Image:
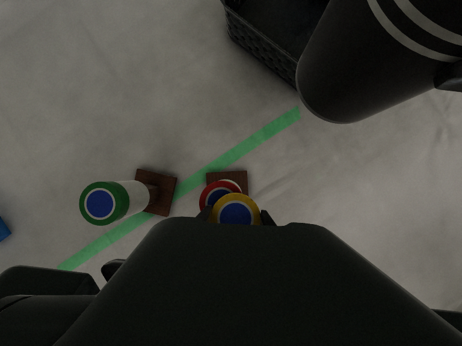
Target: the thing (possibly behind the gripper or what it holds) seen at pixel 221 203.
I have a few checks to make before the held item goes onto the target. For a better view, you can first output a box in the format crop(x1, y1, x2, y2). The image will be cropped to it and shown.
crop(170, 160, 280, 270)
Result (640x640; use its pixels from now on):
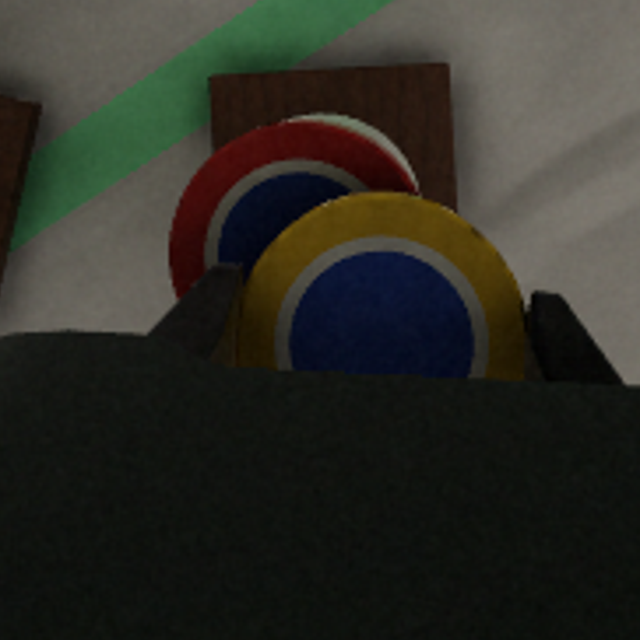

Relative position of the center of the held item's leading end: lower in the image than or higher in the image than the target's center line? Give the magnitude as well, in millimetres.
lower, 10.2 mm

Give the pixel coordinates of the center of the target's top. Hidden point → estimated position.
[300, 254]

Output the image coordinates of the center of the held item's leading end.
[381, 327]

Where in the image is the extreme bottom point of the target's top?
[300, 388]

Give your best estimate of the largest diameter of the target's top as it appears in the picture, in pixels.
267 px

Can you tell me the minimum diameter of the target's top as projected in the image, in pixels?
261 px

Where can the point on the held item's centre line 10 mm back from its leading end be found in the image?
[381, 339]

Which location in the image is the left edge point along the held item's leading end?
[244, 326]

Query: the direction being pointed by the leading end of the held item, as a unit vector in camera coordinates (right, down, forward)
[0.02, 0.07, 1.00]

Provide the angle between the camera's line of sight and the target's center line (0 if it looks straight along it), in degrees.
10.5°

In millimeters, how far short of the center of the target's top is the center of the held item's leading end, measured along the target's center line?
Unclear from nearly end-on: about 0 to 10 mm. A side view would help.

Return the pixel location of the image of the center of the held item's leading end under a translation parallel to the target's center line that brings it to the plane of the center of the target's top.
[381, 322]
